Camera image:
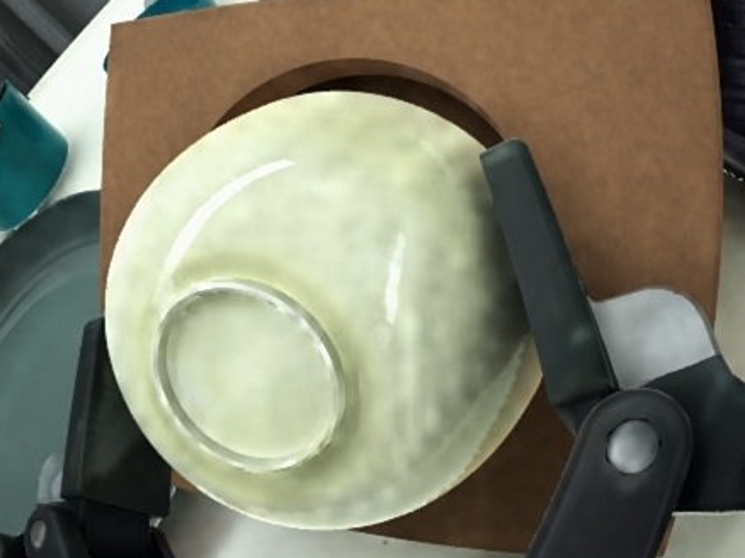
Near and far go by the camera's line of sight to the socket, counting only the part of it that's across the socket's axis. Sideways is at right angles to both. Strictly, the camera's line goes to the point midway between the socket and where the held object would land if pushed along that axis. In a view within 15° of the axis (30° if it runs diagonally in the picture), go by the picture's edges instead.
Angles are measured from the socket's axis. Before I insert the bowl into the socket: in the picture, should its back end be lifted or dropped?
Lifted
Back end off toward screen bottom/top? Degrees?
Toward screen bottom, 5°
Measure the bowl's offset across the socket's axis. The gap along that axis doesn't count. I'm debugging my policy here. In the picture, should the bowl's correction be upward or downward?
Upward
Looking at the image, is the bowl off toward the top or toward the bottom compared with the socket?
It's off toward the bottom of the image.
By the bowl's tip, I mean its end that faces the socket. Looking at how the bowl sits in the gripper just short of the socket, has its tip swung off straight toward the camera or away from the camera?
Its tip has swung 4° toward the camera.
